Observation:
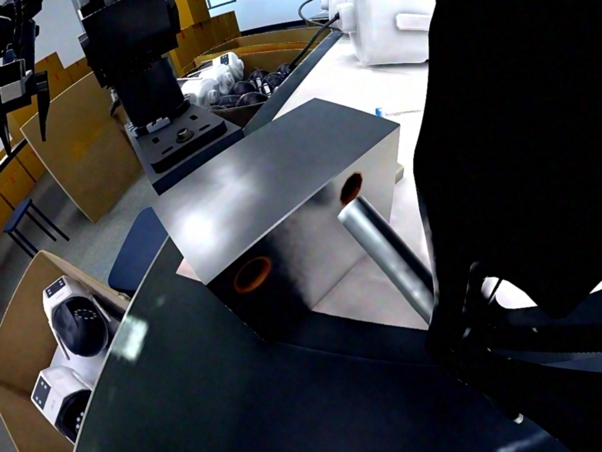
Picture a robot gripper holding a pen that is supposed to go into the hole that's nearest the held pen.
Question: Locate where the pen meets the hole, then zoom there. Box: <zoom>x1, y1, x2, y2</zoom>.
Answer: <zoom>270, 140, 460, 330</zoom>
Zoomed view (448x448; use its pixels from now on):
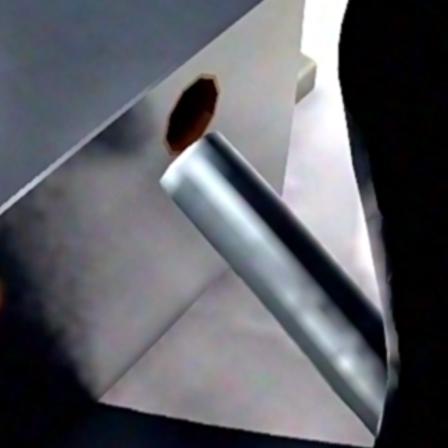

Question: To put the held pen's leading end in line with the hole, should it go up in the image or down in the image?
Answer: up

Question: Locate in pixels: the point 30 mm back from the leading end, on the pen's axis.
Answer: [357, 352]

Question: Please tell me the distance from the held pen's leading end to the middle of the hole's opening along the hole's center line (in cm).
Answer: 0.5 cm

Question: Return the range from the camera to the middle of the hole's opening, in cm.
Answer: 8.1 cm

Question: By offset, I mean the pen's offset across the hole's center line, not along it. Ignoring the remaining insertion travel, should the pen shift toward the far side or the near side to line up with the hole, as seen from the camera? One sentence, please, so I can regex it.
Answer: It should shift toward the far side.

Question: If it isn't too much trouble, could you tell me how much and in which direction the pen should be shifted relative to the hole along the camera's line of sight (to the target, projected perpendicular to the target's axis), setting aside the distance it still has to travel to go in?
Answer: 5 mm away from the camera

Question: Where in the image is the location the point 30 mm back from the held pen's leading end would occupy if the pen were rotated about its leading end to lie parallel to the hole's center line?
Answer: [411, 295]

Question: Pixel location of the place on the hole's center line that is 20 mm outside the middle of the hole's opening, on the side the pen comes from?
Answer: [324, 188]

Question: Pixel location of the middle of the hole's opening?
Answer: [192, 115]

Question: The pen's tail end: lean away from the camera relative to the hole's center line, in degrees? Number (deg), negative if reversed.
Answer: +11

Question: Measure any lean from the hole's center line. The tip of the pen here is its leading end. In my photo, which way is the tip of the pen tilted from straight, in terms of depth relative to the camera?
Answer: Toward the camera

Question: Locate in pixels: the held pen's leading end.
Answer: [189, 159]

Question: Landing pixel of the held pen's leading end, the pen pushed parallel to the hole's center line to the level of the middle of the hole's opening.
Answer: [155, 139]

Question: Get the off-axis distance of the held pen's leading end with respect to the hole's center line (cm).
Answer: 0.7 cm
